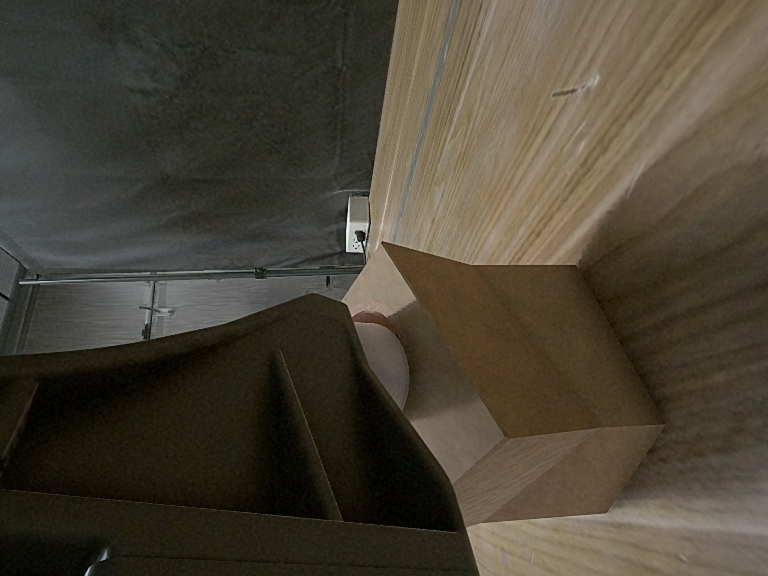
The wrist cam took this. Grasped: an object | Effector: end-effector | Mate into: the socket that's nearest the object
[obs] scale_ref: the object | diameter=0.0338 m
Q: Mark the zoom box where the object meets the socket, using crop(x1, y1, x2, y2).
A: crop(260, 240, 520, 500)
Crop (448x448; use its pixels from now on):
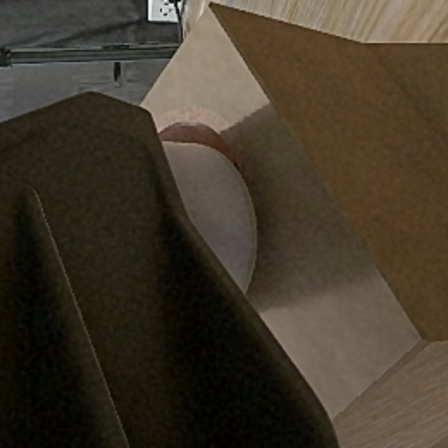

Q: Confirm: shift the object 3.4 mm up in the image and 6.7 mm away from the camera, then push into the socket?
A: Not yet. Tilt the object's back end 3° up in the image, pivoting on its leading end. Then make that move, and guide it straight in.
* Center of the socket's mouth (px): (180, 215)
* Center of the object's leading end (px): (194, 234)
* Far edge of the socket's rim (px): (125, 214)
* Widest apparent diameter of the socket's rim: 194 px
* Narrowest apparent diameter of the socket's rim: 120 px
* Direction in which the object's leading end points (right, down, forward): [0.73, 0.09, 0.68]
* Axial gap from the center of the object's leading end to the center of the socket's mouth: 1.9 mm
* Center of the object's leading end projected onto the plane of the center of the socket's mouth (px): (201, 234)
